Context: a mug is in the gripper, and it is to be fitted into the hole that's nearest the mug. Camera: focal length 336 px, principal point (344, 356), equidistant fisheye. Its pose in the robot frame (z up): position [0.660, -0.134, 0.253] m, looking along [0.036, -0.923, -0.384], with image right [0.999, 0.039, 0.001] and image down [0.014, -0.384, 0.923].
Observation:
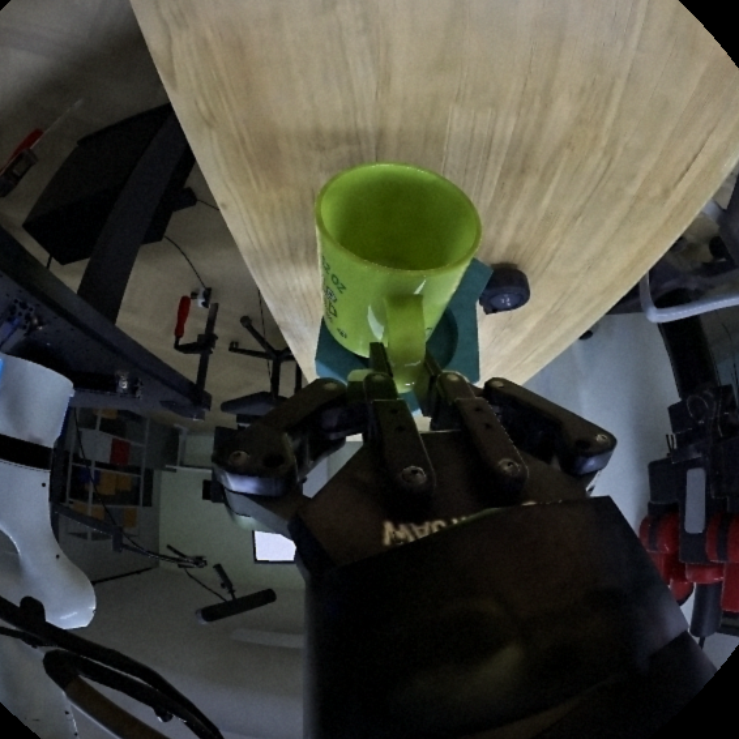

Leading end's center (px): (380, 306)

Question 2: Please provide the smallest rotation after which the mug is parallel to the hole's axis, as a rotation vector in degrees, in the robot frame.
[1, 0, -1]
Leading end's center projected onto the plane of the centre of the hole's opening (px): (377, 316)
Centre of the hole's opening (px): (403, 326)
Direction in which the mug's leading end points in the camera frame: [-0.02, 0.39, 0.92]
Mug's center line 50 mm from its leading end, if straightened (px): (391, 264)

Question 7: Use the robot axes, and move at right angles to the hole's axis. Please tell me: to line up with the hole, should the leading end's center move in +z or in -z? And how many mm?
+z, 8.2 mm
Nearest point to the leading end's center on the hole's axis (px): (406, 317)
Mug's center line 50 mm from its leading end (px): (389, 263)

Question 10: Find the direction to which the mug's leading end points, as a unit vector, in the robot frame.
[0.02, -1.00, 0.01]

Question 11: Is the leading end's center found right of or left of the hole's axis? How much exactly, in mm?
Left, 20.8 mm

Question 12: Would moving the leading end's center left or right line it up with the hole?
Right
